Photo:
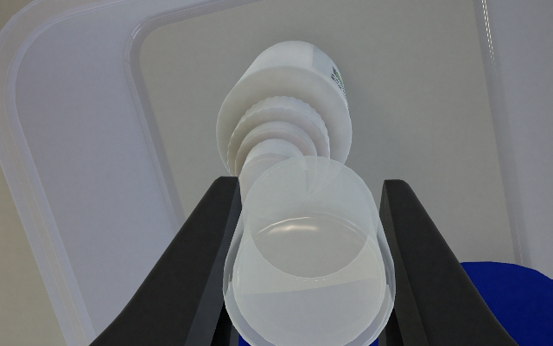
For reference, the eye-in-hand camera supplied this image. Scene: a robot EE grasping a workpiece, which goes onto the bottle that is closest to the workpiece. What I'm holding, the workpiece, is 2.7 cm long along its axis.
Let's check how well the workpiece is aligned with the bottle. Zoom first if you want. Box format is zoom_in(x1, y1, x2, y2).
zoom_in(140, 46, 440, 346)
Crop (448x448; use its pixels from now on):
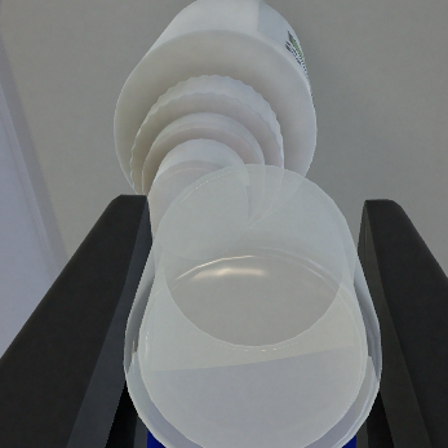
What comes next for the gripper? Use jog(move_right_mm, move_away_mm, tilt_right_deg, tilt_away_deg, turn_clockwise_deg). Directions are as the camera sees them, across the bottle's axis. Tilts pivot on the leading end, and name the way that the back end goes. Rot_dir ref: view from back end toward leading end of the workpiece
jog(-7.4, 3.4, 0, 2, 0)
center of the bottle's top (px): (196, 213)
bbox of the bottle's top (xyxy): [144, 163, 247, 261]
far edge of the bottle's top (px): (190, 261)
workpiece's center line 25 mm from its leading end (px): (252, 358)
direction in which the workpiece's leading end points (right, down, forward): [0.05, -0.25, 0.97]
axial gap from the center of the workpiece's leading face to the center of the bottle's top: 24.2 mm
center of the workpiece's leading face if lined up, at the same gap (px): (180, 280)
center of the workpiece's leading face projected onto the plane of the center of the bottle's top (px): (255, 195)
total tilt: 2°
